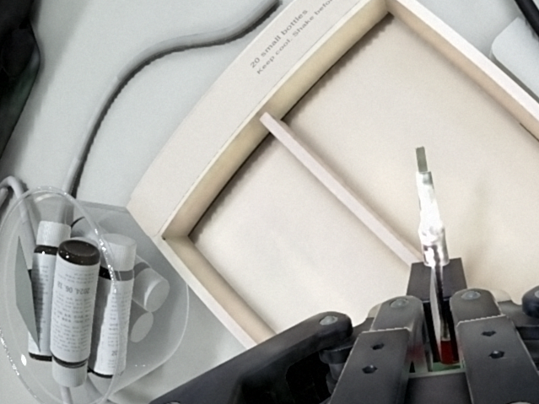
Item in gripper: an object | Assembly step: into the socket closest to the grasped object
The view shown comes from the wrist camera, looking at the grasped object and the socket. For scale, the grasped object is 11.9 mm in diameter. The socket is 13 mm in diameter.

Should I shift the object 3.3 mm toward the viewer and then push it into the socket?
Yes. It's already straight, so go ahead.

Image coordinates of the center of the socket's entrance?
(453, 374)

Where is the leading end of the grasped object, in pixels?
(451, 359)

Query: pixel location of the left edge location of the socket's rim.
(437, 376)

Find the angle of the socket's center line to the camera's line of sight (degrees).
56°

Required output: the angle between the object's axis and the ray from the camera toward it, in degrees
58°

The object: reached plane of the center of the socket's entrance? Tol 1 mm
no

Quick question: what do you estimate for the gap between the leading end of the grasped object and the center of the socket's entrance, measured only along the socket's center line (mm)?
4.8 mm
